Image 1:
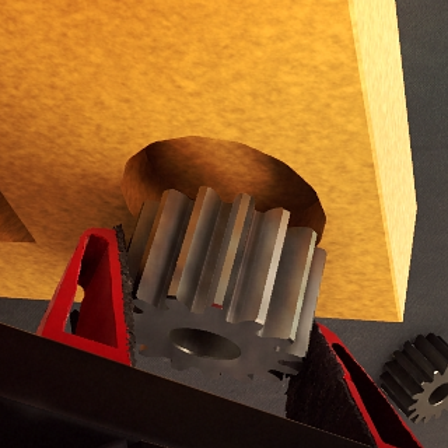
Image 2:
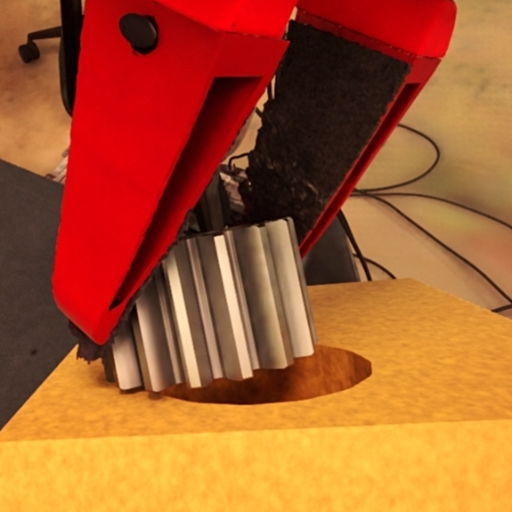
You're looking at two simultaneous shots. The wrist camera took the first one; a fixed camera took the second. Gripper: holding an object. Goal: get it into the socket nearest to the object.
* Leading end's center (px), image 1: [232, 240]
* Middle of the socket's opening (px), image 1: [222, 208]
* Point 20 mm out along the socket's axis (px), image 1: [200, 286]
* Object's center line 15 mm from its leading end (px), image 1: [215, 300]
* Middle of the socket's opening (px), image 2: [252, 368]
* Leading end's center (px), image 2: [210, 360]
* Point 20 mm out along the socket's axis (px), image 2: [242, 269]
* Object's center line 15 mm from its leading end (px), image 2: [195, 287]
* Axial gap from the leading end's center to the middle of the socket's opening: 2.4 mm
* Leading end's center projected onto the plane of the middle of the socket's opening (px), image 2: [211, 371]
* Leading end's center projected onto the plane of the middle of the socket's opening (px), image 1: [234, 231]
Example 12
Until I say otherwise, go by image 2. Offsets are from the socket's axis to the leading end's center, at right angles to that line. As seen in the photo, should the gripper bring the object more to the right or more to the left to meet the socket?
It should bring it more to the right.
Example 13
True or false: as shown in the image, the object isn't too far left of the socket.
False
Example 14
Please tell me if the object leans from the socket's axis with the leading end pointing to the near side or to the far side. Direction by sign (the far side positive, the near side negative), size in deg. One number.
-2
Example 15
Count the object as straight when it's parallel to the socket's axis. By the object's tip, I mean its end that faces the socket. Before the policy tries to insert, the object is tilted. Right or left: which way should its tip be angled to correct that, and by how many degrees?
Left, 6 degrees
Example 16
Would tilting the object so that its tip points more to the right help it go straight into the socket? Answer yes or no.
no
